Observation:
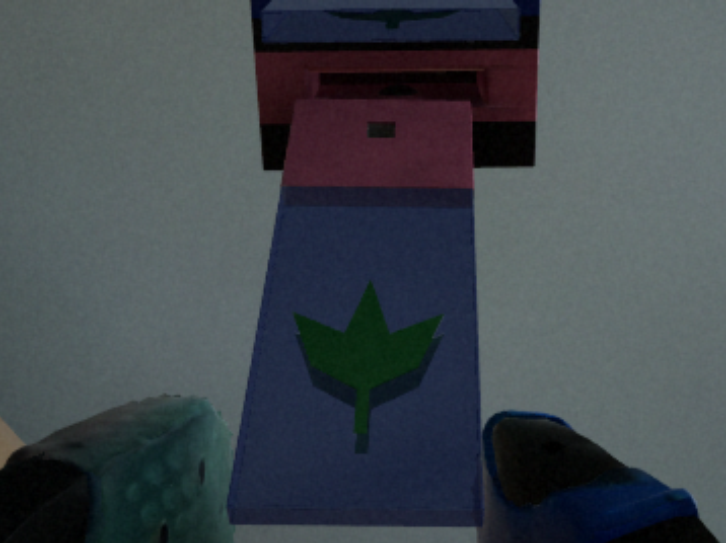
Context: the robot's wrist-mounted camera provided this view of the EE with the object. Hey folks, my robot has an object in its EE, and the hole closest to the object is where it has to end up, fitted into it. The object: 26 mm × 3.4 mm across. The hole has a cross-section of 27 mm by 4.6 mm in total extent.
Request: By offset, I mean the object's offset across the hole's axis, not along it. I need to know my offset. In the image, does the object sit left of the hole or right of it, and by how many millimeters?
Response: Left of it, 2.2 mm
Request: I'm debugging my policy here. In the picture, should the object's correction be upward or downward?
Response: Upward
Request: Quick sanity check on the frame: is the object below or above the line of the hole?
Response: Below
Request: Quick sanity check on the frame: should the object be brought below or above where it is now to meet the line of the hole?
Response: Above
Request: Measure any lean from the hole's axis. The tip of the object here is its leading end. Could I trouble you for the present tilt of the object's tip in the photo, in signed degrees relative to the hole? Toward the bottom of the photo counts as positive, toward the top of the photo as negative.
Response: -21°
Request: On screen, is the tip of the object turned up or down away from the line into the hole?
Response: up
